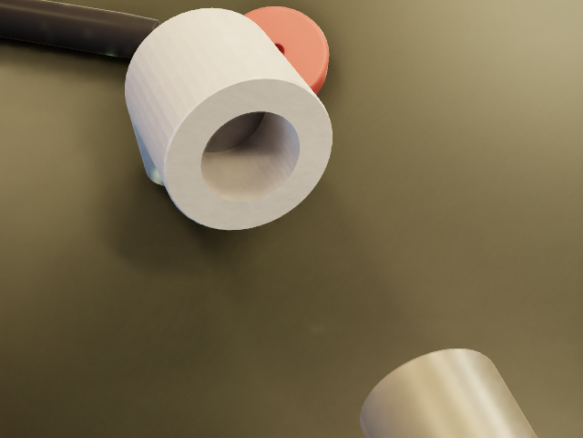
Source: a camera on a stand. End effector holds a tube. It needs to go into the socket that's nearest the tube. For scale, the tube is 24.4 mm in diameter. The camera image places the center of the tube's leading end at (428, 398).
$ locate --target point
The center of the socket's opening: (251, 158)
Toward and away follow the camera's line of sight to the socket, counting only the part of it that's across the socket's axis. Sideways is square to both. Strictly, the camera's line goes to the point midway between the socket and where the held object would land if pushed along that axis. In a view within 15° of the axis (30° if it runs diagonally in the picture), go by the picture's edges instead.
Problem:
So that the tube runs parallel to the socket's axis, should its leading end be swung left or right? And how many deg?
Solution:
6 degrees left
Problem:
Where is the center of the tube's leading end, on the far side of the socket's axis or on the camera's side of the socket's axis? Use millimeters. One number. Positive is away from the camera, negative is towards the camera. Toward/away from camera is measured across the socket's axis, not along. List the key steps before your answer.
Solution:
Leading end at (428, 398), socket at (251, 158)
Gap along the axis ≈ 103.6 mm
Pushed straight in, it lands at (231, 103)
Its miss has a component of 56.3 px towards the camera
Scale that way ≈ 3.2 px/mm
Offset = 56.3 / 3.2 = 17.6 mm
So: -17.6
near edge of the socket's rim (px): (227, 121)
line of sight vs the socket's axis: 38 degrees
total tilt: 6 degrees
